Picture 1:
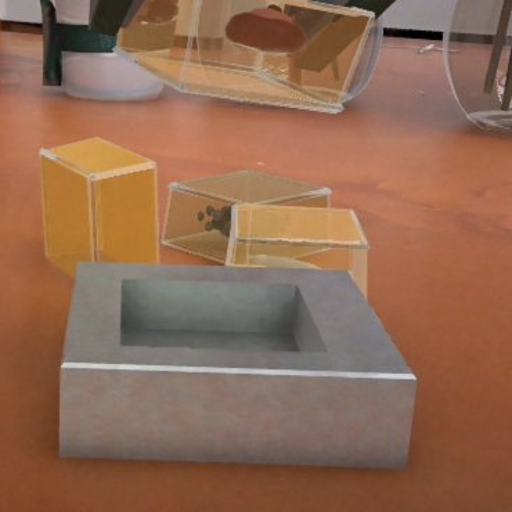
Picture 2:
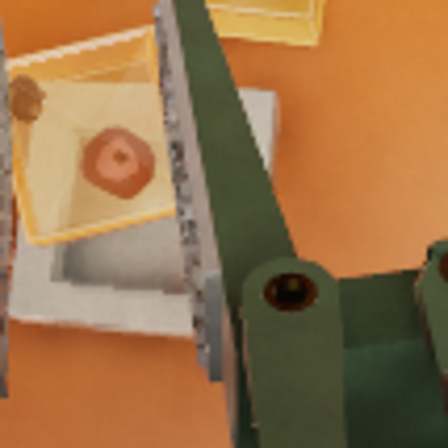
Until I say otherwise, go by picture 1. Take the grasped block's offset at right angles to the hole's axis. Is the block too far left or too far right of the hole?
left
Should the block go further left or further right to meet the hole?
right
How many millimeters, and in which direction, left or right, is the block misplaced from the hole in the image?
1 mm, left
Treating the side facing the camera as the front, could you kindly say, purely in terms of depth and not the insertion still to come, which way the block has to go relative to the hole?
Toward the front
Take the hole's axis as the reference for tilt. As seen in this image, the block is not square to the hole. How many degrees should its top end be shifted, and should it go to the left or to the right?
9 degrees, to the left
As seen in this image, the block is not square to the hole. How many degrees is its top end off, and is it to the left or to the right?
9 degrees, to the right
